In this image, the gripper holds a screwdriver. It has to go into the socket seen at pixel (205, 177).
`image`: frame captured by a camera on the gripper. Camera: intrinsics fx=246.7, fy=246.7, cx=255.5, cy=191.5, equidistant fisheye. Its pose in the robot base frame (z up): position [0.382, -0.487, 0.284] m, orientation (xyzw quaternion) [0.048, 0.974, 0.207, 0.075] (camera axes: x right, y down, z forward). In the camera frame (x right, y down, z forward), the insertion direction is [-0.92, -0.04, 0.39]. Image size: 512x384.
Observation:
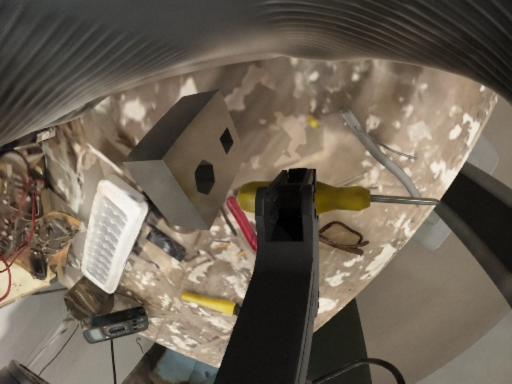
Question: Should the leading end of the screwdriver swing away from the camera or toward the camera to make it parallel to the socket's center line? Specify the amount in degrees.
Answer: 3° away

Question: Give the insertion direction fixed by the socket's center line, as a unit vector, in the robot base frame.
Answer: [0.97, 0.00, -0.25]

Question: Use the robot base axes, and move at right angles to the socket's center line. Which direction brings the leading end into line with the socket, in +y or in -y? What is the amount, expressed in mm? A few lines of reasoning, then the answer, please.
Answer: Move down in the image ≈ -15.0 mm, along [0.11, 0.91, 0.41]
Move away from the camera ≈ -19.2 mm, along [-0.23, 0.42, -0.88]
y: -15.0 × 0.91 + -19.2 × 0.42 = -21.7 mm
Final answer: 21.7 mm -y

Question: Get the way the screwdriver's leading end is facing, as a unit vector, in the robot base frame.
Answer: [0.98, 0.02, -0.20]

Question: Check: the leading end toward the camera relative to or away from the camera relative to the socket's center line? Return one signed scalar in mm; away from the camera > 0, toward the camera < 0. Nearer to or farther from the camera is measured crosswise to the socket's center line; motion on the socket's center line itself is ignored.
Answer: 19.2

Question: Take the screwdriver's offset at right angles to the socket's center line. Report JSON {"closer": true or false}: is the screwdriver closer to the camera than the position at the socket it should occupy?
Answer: {"closer": false}

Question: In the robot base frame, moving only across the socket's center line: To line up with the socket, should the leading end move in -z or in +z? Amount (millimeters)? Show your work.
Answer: Move down in the image ≈ -15.0 mm, along [0.11, 0.91, 0.41]
Move away from the camera ≈ -19.2 mm, along [-0.23, 0.42, -0.88]
z: -15.0 × 0.41 + -19.2 × -0.88 = 10.7 mm
Final answer: 10.7 mm +z
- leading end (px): (240, 198)
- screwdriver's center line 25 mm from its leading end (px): (270, 198)
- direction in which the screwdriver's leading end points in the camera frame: [-0.94, 0.00, 0.35]
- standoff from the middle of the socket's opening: 20.9 mm
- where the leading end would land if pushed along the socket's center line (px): (217, 196)
